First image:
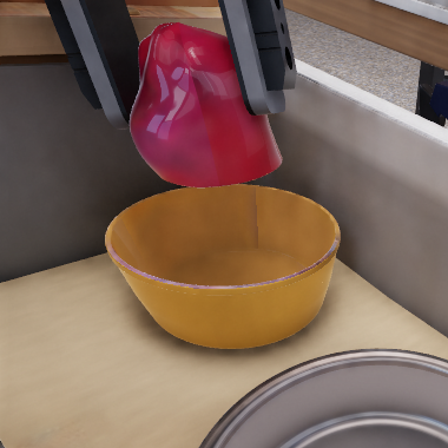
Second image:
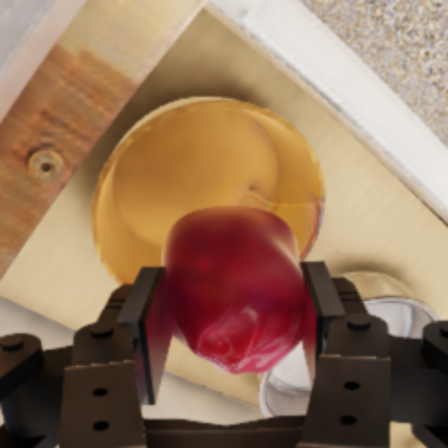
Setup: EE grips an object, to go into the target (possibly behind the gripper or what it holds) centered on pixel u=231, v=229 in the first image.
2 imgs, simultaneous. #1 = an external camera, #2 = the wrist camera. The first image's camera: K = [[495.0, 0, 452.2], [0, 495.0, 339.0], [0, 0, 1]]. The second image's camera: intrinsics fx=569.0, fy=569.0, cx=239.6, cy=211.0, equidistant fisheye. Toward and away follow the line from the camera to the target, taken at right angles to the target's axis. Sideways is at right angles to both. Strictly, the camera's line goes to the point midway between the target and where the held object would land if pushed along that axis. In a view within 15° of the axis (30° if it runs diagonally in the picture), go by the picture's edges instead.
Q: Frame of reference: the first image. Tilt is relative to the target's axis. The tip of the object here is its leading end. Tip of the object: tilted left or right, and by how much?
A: Right by 5°
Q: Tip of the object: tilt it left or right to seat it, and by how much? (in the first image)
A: Left by 5°
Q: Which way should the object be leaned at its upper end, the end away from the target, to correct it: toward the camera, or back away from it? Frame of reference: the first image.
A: Toward the camera
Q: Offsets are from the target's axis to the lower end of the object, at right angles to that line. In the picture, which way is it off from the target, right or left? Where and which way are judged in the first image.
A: left
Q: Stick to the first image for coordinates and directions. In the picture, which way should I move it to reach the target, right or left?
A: right
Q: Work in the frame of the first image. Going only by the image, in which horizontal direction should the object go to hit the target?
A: Rightward
